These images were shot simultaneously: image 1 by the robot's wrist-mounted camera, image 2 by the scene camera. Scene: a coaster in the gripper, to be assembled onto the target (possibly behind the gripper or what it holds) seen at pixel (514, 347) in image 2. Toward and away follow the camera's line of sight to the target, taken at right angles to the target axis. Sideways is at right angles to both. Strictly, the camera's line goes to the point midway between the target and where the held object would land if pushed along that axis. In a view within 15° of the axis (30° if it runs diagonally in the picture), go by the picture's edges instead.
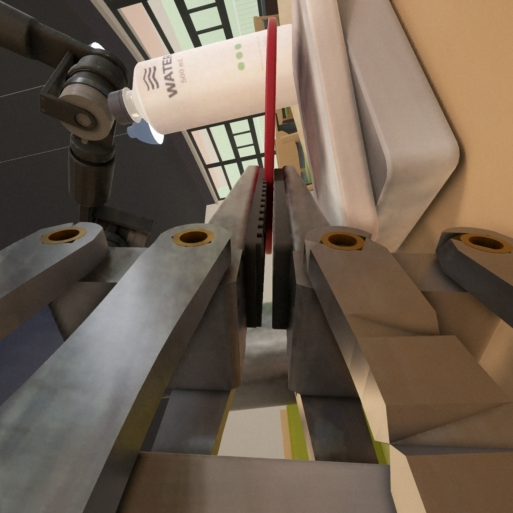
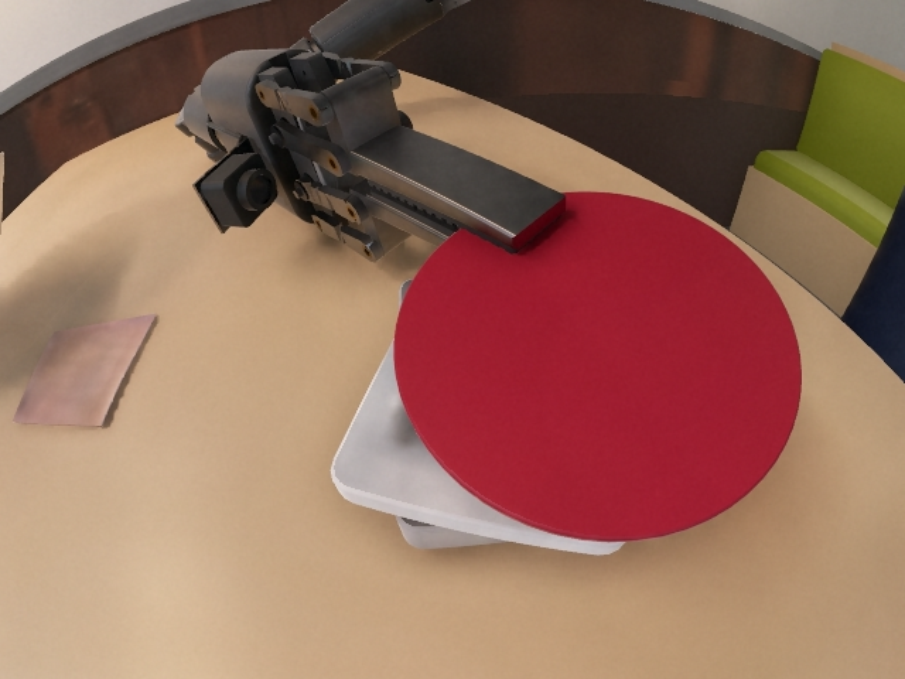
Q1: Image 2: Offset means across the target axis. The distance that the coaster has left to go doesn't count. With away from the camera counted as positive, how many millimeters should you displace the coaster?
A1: 2.6 mm
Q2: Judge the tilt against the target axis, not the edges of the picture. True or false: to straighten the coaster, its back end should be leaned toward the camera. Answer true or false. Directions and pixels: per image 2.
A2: false
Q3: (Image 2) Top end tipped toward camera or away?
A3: toward
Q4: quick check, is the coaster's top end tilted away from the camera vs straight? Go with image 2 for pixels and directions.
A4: no
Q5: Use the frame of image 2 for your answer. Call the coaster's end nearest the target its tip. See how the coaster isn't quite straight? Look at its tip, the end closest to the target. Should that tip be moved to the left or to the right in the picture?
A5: Left
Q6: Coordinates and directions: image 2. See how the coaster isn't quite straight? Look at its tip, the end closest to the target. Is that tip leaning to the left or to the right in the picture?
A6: Right
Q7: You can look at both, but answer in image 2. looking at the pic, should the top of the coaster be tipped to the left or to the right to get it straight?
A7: right
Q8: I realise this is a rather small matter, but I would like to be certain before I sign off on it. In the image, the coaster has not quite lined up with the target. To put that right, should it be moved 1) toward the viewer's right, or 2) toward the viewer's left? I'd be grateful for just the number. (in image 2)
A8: 2
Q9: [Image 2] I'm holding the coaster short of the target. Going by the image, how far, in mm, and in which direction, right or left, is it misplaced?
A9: 20.0 mm, right
